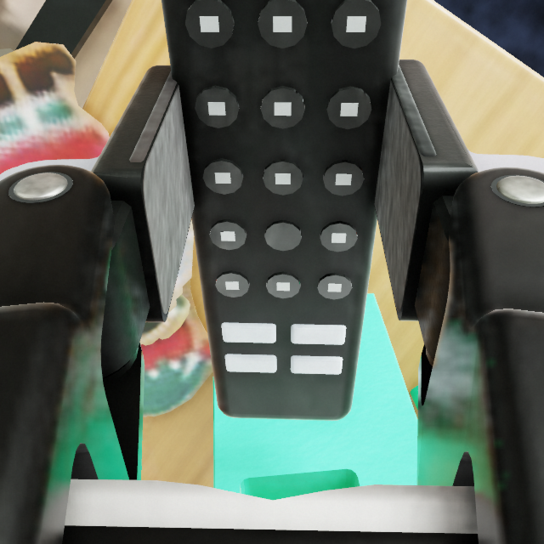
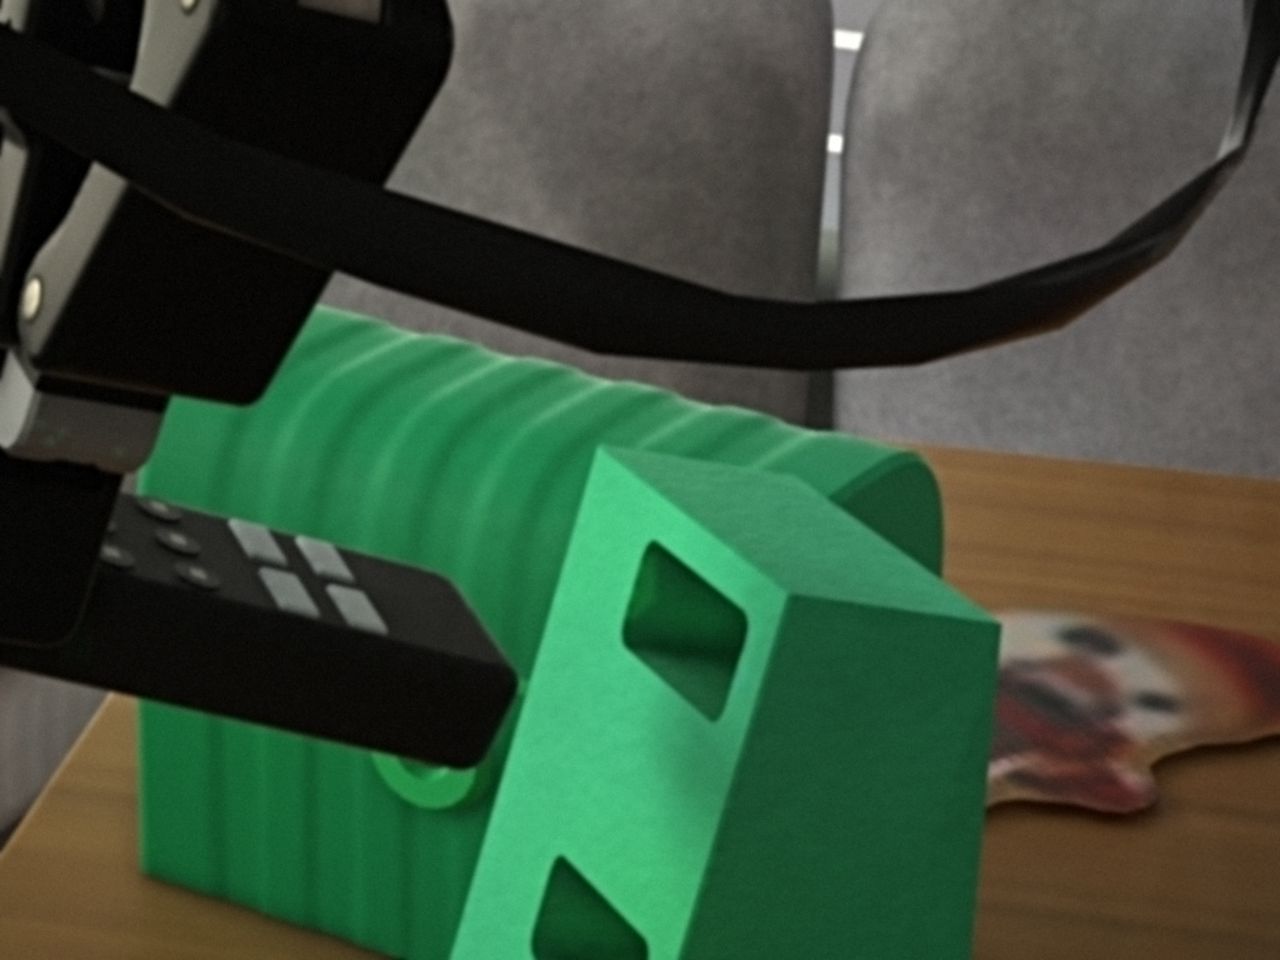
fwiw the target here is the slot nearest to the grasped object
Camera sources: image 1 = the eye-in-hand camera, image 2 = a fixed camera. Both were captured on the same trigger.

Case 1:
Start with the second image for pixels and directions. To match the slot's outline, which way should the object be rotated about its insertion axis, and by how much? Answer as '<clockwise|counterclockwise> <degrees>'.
counterclockwise 7.4
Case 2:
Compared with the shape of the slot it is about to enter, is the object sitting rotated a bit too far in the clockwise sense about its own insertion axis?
Yes
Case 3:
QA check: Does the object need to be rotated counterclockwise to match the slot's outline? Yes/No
Yes
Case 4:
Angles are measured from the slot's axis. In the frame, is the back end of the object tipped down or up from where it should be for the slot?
up
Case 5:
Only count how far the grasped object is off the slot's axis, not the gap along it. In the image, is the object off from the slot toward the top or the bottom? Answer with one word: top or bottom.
bottom
